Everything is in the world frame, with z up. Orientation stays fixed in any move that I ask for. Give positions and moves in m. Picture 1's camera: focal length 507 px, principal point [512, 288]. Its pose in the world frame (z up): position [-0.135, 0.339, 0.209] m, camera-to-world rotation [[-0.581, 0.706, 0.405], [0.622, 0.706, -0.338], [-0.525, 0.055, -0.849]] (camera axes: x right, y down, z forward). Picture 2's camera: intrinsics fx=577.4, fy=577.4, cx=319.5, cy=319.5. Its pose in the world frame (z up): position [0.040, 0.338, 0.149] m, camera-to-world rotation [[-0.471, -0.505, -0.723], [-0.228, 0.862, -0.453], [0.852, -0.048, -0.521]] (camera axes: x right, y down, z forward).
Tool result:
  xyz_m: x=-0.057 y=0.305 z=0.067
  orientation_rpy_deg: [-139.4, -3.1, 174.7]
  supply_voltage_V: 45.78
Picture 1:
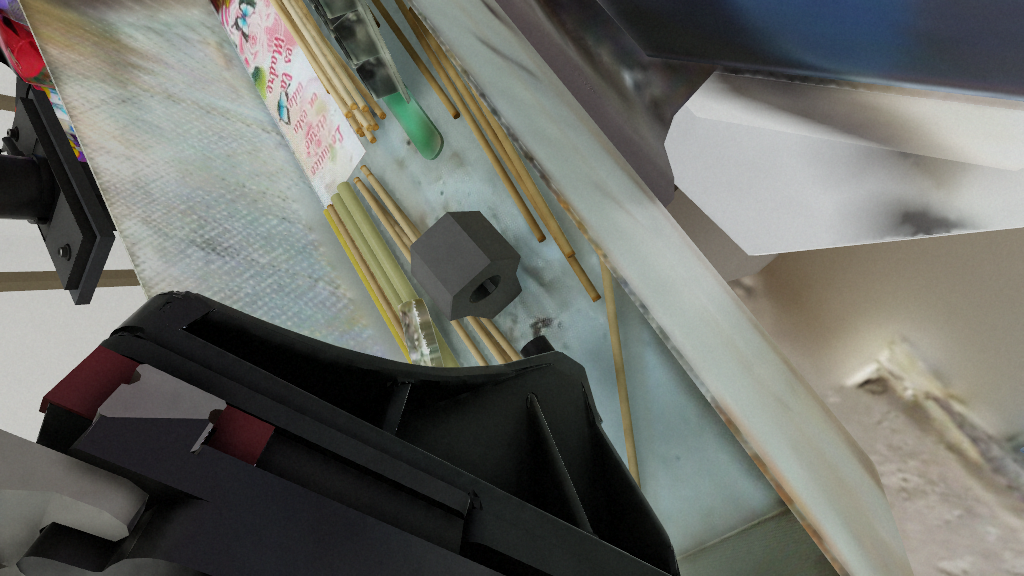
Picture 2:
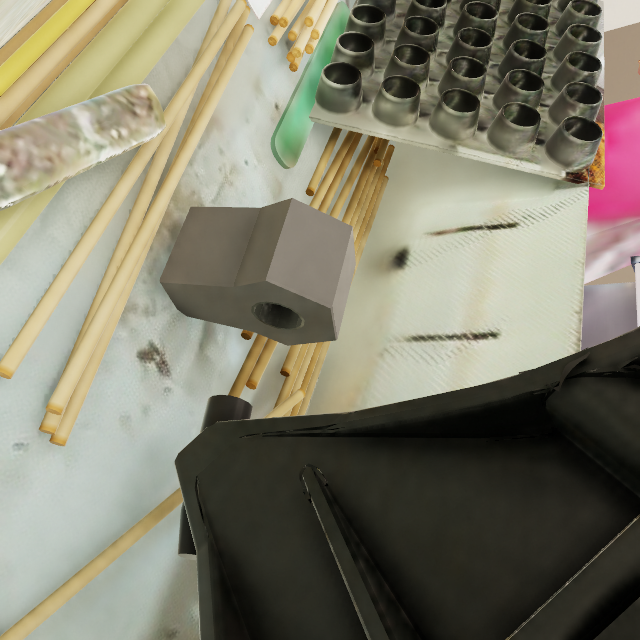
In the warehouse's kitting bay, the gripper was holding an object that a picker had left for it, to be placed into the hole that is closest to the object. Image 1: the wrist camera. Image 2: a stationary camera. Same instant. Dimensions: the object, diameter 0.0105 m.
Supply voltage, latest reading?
45.78 V
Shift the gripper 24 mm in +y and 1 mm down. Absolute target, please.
x=-0.057 y=0.329 z=0.066
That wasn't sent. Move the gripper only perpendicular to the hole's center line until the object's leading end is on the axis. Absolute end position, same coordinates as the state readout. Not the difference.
x=-0.059 y=0.305 z=0.071
